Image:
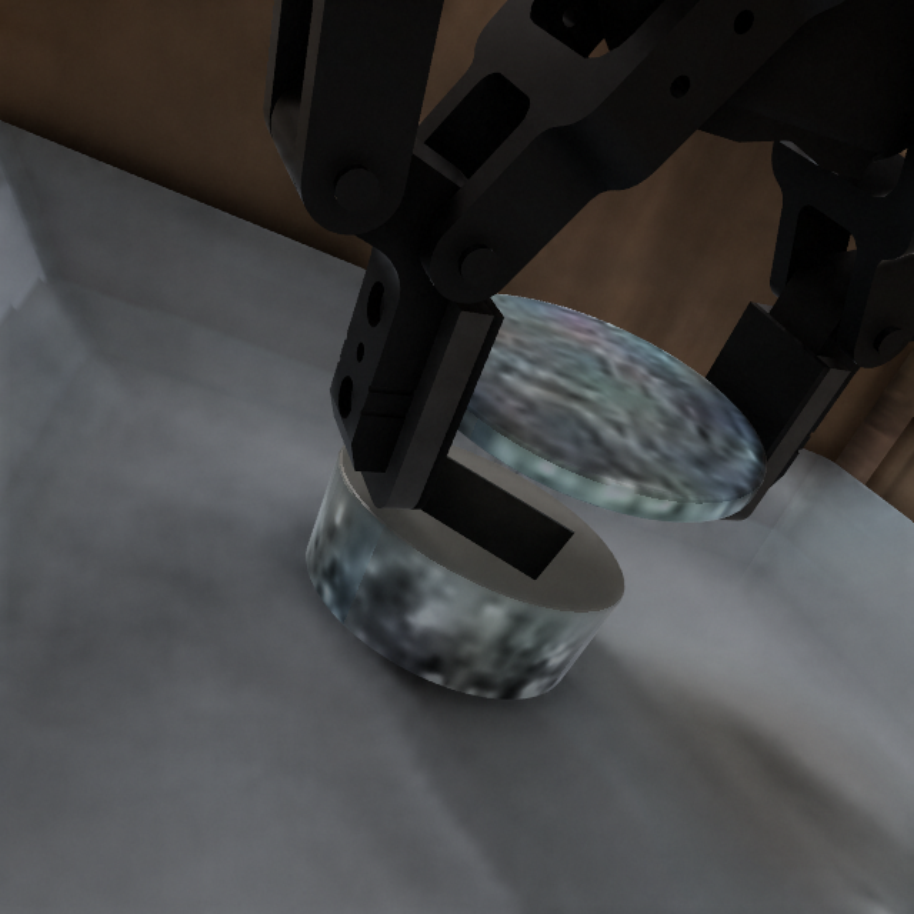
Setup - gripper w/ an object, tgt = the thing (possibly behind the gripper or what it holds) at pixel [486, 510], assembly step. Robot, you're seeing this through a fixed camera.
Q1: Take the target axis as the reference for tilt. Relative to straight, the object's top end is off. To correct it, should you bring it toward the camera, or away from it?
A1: away
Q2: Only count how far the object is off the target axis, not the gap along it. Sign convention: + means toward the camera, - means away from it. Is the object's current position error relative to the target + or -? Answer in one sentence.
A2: The error is +.
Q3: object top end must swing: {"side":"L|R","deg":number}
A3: {"side":"R","deg":3}
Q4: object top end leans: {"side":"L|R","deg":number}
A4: {"side":"L","deg":3}
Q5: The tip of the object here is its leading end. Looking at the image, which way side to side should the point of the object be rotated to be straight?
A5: Left
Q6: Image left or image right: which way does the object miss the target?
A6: Image right
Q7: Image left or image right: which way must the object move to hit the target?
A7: Image left
